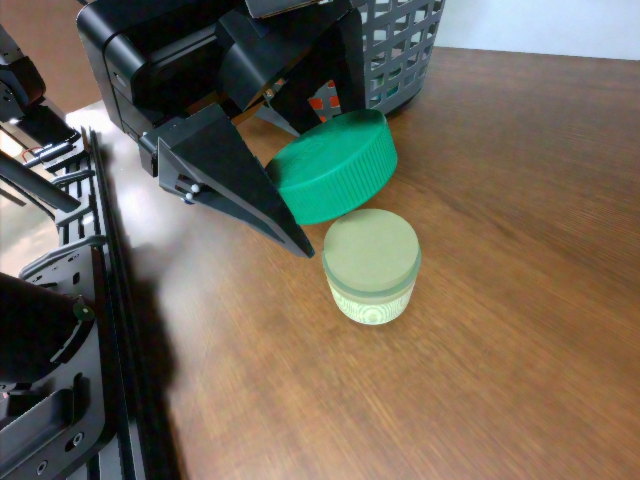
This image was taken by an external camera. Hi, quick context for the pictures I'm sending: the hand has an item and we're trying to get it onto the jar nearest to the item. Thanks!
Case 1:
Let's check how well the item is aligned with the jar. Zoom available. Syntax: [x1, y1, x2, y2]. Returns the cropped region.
[260, 60, 510, 310]
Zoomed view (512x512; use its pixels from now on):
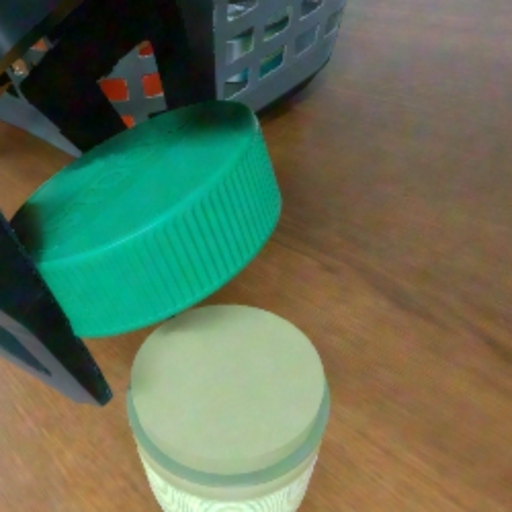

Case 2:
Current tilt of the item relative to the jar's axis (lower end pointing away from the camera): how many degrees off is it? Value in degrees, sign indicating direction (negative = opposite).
-10

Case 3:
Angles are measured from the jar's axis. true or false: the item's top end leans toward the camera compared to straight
false

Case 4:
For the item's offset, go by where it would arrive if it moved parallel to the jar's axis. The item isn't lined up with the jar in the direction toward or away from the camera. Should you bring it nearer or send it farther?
Nearer

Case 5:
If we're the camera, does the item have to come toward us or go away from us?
toward us

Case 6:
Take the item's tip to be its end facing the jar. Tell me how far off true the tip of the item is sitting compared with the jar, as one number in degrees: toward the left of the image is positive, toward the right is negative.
-16°

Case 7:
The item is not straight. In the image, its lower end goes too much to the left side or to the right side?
right
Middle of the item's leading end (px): (148, 246)
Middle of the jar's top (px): (222, 372)
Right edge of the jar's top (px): (322, 363)
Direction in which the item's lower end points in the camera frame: [0.44, 0.66, 0.61]
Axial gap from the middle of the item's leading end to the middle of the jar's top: 44.0 mm
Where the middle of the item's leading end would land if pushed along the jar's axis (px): (167, 350)
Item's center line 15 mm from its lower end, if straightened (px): (139, 195)
